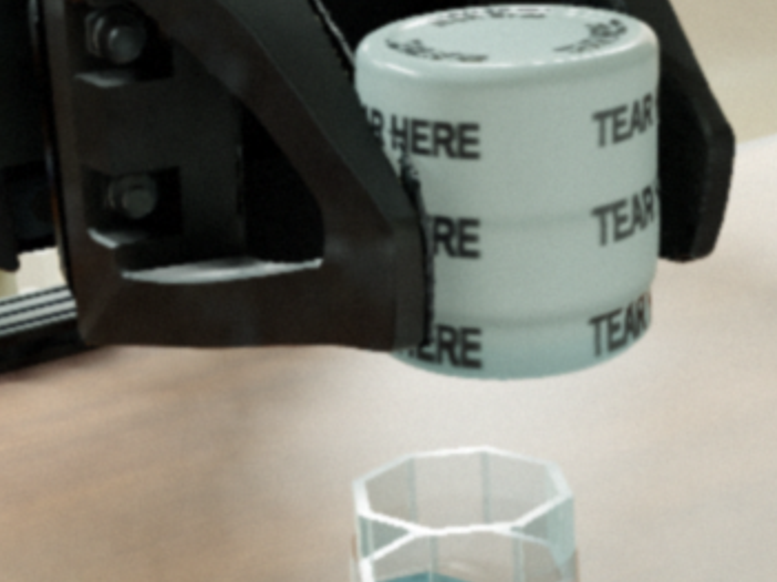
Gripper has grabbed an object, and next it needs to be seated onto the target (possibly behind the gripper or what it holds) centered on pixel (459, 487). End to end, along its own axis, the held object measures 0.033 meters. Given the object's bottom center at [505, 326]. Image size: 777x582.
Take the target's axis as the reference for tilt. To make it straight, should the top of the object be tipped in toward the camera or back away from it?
It should be tipped 5 degrees back away from the camera.
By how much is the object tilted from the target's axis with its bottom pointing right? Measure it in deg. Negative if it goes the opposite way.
-2
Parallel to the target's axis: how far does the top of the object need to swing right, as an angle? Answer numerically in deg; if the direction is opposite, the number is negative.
-2
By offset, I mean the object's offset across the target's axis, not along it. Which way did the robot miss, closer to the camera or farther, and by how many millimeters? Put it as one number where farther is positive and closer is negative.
-1.8 mm
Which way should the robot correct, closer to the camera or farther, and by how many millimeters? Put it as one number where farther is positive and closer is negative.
+1.8 mm
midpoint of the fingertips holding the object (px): [573, 257]
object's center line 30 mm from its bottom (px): [504, 58]
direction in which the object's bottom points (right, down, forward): [0.07, 0.89, 0.44]
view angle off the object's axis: 68°
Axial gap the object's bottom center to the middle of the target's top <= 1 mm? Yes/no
no
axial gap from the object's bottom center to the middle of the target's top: 20.2 mm
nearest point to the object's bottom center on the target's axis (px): [451, 324]
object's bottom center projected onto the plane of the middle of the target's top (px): [511, 492]
